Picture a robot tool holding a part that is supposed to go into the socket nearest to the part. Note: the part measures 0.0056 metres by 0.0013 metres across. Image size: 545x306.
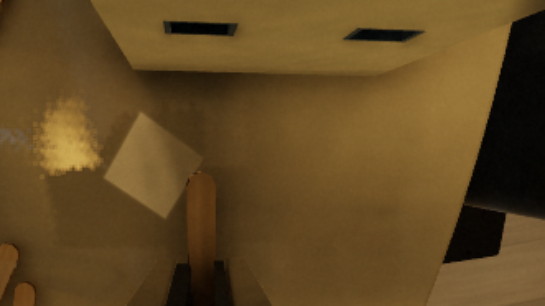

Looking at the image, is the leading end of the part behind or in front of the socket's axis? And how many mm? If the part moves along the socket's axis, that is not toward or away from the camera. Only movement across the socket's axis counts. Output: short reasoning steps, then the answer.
Leading end at [200, 171], socket at [200, 28]
Gap along the axis ≈ 21.9 mm
Pushed straight in, it lands at [199, 29]
Its miss has a component of 0.7 px away from the viewer
Scale that way ≈ 2.0 px/mm
Offset = 0.7 / 2.0 = 0.4 mm
Final answer: Behind, 0.4 mm
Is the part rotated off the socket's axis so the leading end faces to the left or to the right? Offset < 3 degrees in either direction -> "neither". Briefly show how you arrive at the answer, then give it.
Leading end at [200, 171]
20 mm back along its center line: [201, 272]
If it were straight, that would be at [200, 273]
The difference has a component of 1.1 px to the right
At about 4.83 px/mm, that's 1.1 / 4.83 = 0.2 mm
Its tail end leans asin(0.2 / 20) = 1° that way, so its leading end points to the left
Final answer: neither
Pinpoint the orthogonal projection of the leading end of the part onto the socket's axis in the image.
[200, 171]
